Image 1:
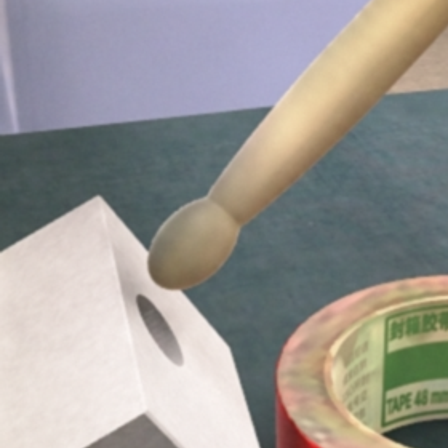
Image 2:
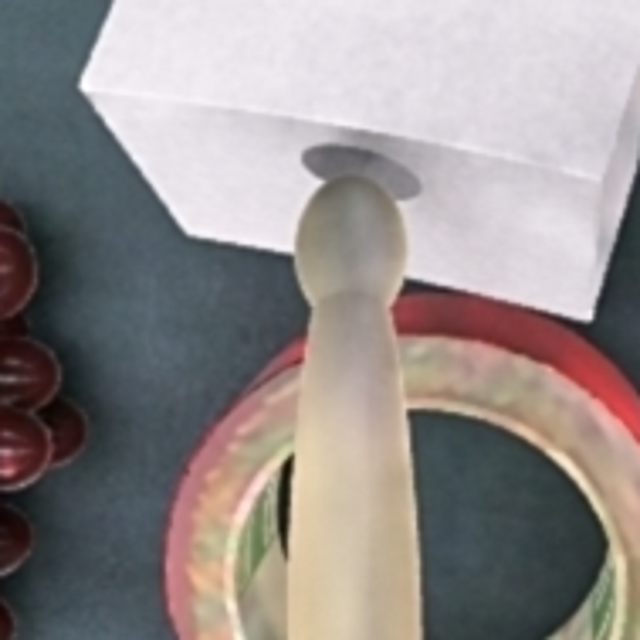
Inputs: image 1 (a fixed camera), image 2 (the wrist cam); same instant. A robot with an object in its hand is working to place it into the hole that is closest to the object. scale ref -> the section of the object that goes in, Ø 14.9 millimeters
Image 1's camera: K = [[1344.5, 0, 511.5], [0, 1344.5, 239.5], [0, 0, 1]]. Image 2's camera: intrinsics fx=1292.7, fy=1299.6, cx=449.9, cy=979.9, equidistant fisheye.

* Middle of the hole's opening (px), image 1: (160, 330)
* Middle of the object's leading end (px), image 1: (155, 284)
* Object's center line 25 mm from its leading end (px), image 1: (237, 197)
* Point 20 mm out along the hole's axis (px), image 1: (240, 283)
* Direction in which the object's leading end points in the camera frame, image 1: [-0.66, 0.74, -0.16]
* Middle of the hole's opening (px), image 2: (361, 173)
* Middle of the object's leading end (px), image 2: (351, 178)
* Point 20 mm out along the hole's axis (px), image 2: (319, 294)
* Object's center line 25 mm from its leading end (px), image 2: (351, 336)
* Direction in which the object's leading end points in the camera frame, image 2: [-0.02, -1.00, -0.03]
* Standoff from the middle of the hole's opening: 5.4 mm
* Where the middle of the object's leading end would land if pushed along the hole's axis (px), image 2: (363, 145)
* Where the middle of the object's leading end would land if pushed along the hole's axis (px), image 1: (133, 297)
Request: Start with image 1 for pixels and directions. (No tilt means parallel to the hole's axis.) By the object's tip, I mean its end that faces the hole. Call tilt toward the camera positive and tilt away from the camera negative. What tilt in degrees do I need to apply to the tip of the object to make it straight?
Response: -10°
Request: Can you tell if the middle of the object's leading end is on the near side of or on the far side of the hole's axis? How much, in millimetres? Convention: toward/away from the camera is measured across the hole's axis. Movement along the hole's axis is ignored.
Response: 4.5 mm to the near side
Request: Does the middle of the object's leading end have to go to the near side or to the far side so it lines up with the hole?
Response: Far side
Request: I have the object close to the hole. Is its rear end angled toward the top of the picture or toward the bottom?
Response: Top
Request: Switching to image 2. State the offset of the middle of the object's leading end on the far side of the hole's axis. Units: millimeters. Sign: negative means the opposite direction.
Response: -9.9
